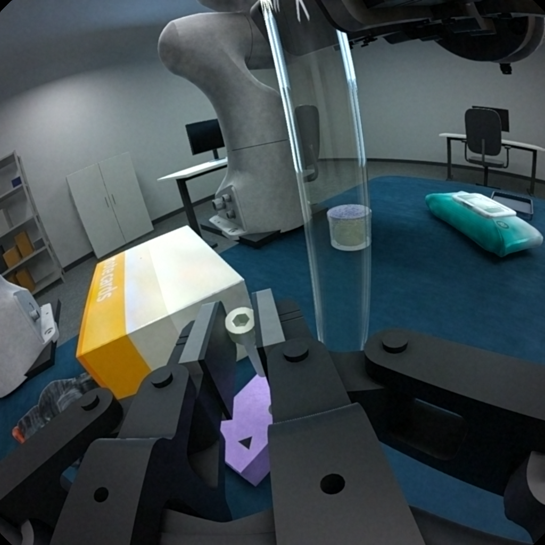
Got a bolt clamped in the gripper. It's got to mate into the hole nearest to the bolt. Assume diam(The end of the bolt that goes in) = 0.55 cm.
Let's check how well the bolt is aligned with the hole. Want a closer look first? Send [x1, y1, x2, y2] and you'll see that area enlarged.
[200, 290, 350, 440]
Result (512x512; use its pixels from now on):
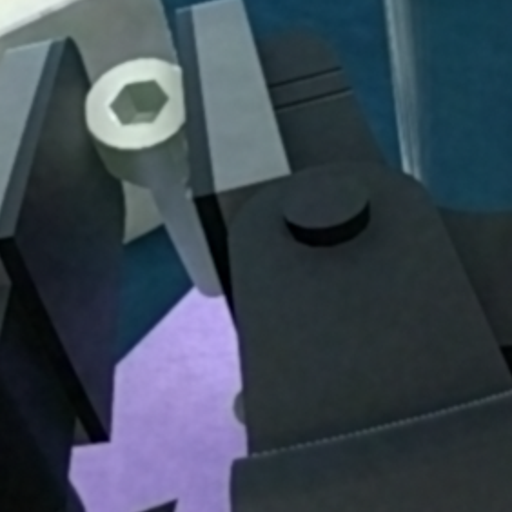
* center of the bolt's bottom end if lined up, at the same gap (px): (221, 291)
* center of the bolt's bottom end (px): (215, 281)
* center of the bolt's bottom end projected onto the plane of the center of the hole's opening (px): (256, 395)
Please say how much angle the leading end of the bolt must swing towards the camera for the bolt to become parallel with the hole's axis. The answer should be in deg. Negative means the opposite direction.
+11.7
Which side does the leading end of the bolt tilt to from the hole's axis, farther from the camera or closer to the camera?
farther
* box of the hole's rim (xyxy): [233, 380, 291, 429]
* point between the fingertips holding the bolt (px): (149, 135)
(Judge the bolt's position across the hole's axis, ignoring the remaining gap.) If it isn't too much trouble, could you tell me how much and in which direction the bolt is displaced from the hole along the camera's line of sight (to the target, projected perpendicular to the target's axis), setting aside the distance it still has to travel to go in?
2 mm away from the camera
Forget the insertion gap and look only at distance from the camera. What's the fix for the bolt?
Move it toward the camera.
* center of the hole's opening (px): (262, 404)
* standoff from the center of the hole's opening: 32 mm
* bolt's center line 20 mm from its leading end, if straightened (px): (181, 183)
